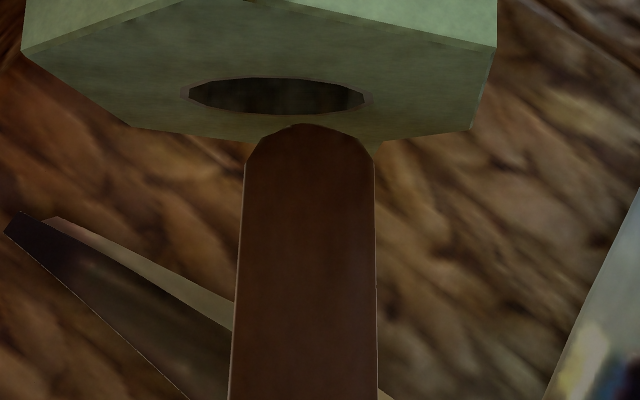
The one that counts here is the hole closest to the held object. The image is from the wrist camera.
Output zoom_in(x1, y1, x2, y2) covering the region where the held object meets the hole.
zoom_in(140, 20, 520, 400)
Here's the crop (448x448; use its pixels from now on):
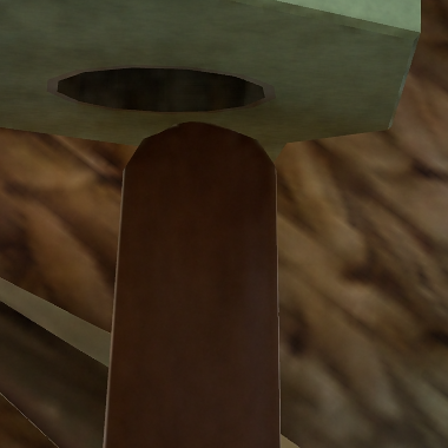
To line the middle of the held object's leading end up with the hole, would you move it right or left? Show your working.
Leading end at (199, 135), hole at (158, 91)
Gap along the axis ≈ 4.7 mm
Pushed straight in, it lands at (201, 94)
Its miss has a component of 43.4 px right
Scale that way ≈ 9.13 px/mm
Offset = 43.4 / 9.13 = 4.8 mm
Answer: left
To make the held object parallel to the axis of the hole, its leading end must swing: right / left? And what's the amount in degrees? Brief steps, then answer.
Leading end at (199, 135)
20 mm back along its center line: (194, 320)
If it were straight, that would be at (190, 320)
The difference has a component of 3.5 px right
At about 9.56 px/mm, that's 3.5 / 9.56 = 0.4 mm
Its tail end leans asin(0.4 / 20) = 1° that way, so its leading end points left
Answer: right, 1°
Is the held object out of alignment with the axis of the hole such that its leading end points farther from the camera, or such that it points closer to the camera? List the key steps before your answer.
If it were straight, the held object would be seen about 76° from end-on
It's seen about 74° from end-on
Its tail end leans 76 - 74 = 2° closer to the camera, so its leading end points farther from the camera
Answer: farther
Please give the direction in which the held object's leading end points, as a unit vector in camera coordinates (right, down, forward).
[0.03, -0.98, 0.19]
